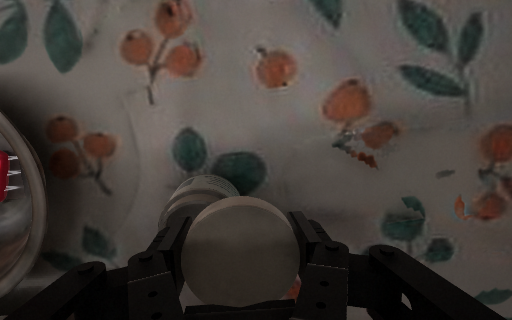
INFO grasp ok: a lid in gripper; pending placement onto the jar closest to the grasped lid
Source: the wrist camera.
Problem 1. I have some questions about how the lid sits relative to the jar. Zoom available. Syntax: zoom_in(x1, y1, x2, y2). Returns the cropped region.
zoom_in(130, 70, 380, 320)
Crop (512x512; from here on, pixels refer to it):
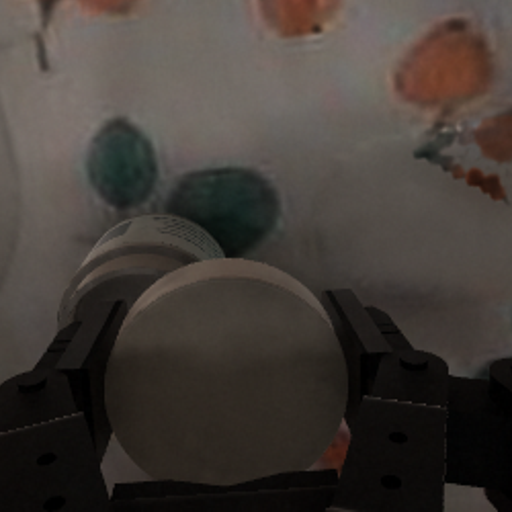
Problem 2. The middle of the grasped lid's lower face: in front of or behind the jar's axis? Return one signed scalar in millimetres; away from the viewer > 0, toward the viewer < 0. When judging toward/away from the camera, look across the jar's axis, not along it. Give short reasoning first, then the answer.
Leading end at [227, 365], jar at [139, 346]
Gap along the axis ≈ 19.5 mm
Pushed straight on, it lands at [227, 328]
Its miss has a component of 28.5 px toward the viewer
Scale that way ≈ 3.62 px/mm
Offset = 28.5 / 3.62 = 7.9 mm
Answer: -7.9
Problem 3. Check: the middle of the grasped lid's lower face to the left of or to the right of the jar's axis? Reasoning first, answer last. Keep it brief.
Leading end at [227, 365], jar at [139, 346]
Gap along the axis ≈ 19.5 mm
Pushed straight on, it lands at [227, 328]
Its miss has a component of 84.0 px to the right
Scale that way ≈ 3.89 px/mm
Offset = 84.0 / 3.89 = 21.6 mm
Answer: right
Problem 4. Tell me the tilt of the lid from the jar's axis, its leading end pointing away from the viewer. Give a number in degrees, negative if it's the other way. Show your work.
Leading end at [227, 365]
10 mm back along its center line: [227, 388]
If it were straight, that would be at [227, 388]
The difference has a component of 0.1 px away from the viewer
At about 4.36 px/mm, that's 0.1 / 4.36 = 0.0 mm
Its rear end leans asin(0.0 / 10) = 0° that way
Answer: 0
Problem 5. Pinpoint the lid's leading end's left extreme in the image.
[114, 350]
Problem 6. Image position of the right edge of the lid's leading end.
[336, 378]
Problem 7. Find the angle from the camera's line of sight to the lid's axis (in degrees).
28
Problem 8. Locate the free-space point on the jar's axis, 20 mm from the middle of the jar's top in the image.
[127, 386]
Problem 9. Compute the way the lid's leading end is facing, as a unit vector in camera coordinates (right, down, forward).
[-0.05, -0.20, 0.98]
